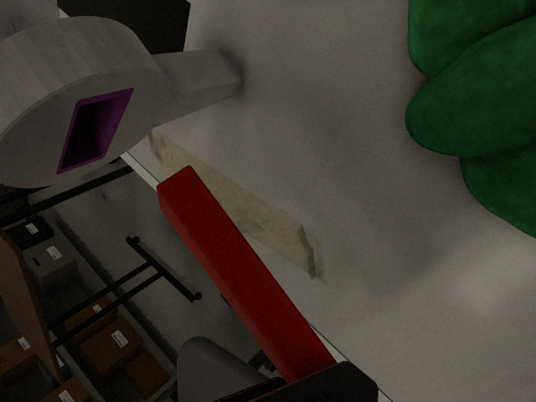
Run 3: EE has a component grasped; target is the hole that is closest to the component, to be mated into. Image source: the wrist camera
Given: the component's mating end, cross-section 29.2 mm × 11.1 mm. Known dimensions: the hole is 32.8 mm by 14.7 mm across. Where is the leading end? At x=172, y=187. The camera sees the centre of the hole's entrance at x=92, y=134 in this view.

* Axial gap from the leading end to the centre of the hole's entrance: 27 mm
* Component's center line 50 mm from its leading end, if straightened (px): x=271, y=327
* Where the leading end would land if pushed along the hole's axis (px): x=122, y=116
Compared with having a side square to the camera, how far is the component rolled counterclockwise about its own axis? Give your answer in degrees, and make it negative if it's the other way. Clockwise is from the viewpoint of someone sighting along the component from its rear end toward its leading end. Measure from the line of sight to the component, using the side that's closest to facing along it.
-8
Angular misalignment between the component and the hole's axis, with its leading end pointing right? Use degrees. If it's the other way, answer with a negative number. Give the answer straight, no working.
-1
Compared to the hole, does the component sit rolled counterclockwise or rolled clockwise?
Counterclockwise
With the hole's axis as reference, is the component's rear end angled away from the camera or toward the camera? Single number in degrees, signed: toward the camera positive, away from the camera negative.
-1
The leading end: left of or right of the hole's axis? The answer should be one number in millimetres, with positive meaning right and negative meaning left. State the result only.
10
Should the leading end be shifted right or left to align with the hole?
Left
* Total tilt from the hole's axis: 1 degree
